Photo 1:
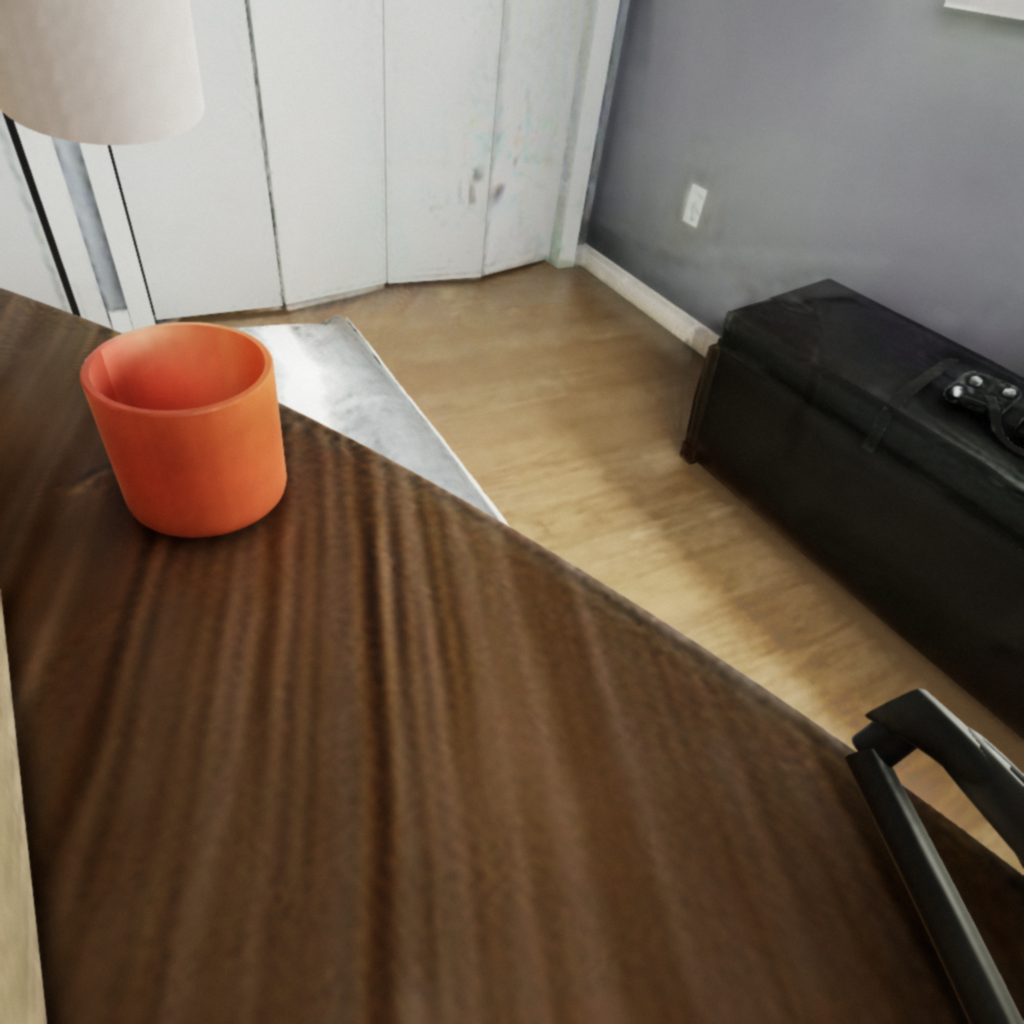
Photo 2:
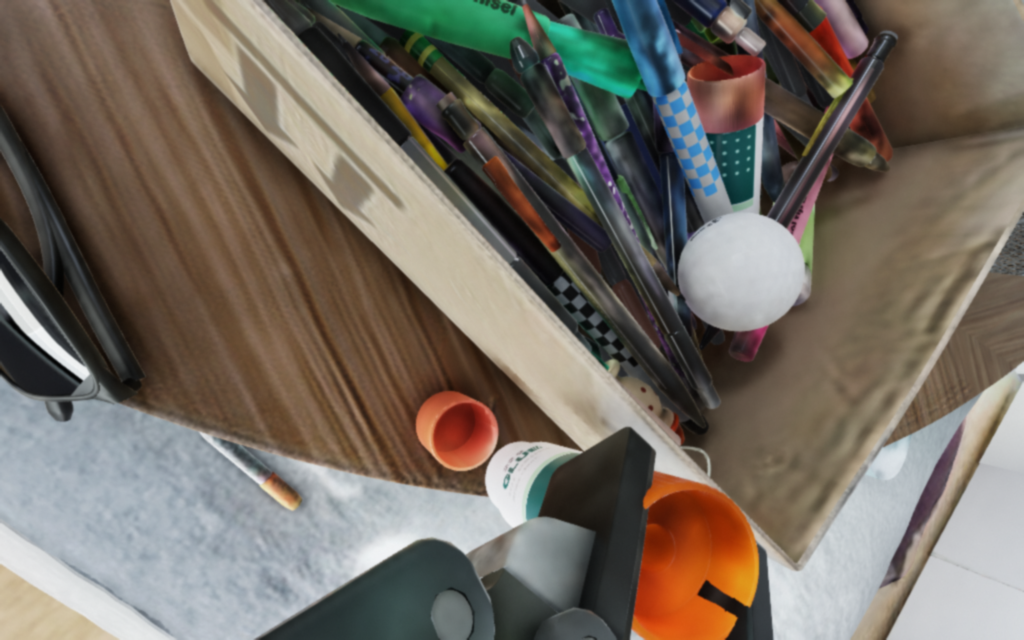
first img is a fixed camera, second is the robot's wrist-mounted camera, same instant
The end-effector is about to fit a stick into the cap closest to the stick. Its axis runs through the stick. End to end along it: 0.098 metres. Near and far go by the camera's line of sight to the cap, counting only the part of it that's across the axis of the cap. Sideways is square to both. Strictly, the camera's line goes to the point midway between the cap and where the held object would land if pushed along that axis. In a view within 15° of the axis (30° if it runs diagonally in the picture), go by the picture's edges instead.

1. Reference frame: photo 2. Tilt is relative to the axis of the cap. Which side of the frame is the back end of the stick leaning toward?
Left
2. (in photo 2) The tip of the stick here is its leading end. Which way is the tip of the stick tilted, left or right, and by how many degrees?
Right, 7 degrees
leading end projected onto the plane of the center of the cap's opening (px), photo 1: (161, 327)
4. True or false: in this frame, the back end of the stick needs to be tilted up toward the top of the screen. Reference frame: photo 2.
False
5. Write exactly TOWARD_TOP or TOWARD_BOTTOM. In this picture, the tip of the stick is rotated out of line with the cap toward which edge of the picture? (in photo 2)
TOWARD_BOTTOM
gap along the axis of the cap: 32.1 mm
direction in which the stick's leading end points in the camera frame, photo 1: [-0.21, 0.58, 0.78]
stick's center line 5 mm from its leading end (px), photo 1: (92, 53)
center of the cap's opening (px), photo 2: (465, 435)
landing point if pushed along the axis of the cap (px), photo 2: (487, 454)
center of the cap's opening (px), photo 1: (180, 364)
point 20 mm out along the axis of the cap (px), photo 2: (483, 448)
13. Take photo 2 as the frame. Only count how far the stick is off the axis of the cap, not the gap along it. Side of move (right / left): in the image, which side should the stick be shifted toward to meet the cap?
Left
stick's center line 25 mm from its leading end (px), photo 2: (545, 491)
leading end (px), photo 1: (104, 97)
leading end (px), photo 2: (520, 478)
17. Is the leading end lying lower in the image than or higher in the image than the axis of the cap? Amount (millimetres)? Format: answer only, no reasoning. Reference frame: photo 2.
lower, 7.8 mm
